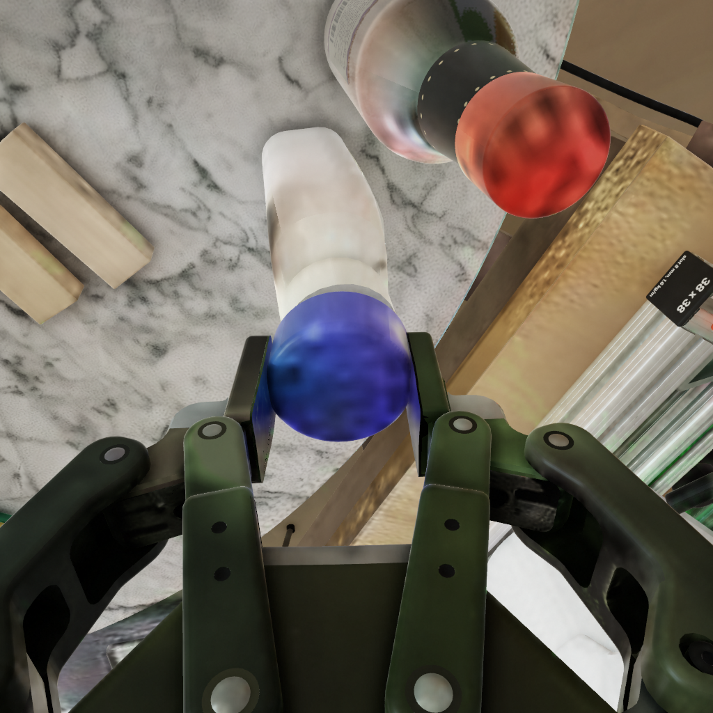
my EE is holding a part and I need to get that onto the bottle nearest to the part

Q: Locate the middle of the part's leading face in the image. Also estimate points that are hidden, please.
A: (340, 351)
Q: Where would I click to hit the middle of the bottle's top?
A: (340, 336)
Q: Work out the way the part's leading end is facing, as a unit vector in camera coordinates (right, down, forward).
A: [-0.02, -0.59, 0.81]
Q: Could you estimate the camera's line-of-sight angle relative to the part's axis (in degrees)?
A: 35 degrees
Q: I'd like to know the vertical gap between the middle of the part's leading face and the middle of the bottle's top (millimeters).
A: 12 mm
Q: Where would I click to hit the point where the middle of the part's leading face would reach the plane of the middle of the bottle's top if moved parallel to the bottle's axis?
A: (335, 328)
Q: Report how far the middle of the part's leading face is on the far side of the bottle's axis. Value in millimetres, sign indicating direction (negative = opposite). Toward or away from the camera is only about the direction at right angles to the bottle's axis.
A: -3
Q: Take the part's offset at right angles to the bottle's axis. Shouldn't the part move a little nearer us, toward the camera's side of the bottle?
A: No
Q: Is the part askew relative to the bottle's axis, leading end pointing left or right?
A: Right
